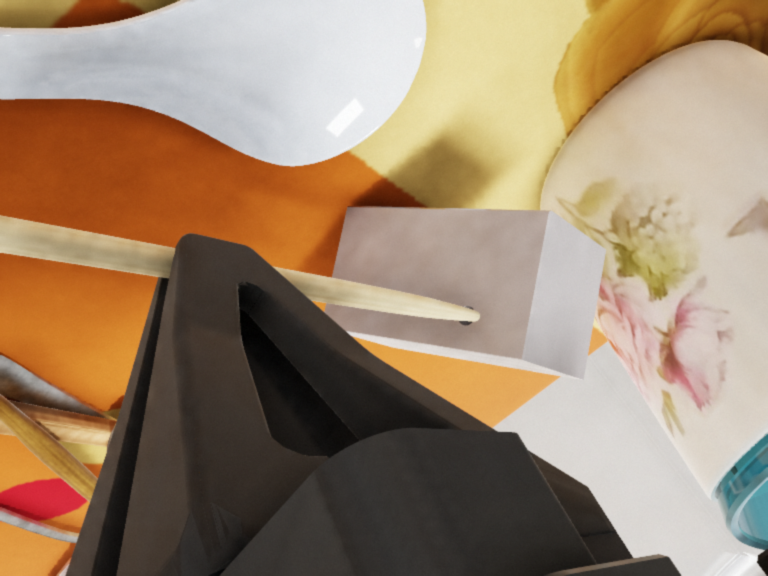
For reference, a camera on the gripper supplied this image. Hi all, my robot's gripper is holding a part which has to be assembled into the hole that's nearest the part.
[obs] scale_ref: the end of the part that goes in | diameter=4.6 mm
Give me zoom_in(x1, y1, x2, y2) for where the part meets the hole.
zoom_in(410, 250, 540, 380)
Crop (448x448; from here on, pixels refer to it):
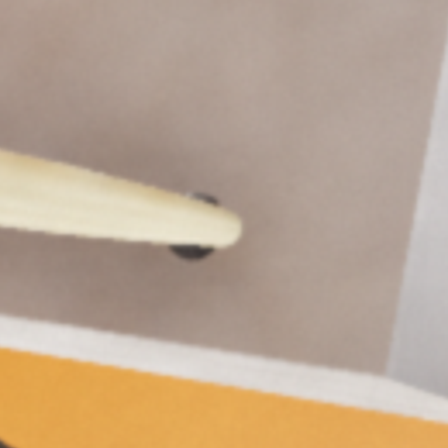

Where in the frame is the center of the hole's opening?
[194, 226]

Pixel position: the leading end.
[231, 228]

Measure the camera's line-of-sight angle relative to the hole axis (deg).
33

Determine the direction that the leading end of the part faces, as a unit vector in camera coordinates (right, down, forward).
[0.71, 0.13, 0.69]

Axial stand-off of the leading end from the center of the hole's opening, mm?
2.9 mm

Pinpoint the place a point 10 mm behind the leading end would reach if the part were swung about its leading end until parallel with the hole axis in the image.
[160, 201]

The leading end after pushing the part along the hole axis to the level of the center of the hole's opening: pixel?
[250, 236]

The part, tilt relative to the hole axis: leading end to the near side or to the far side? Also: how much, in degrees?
7 degrees to the near side

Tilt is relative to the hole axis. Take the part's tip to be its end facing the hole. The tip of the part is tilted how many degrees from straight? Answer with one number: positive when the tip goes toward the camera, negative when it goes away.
+7°

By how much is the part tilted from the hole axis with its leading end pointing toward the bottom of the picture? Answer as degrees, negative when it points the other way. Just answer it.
-7

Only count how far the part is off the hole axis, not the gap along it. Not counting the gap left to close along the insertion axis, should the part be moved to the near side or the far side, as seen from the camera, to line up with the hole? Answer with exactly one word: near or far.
far
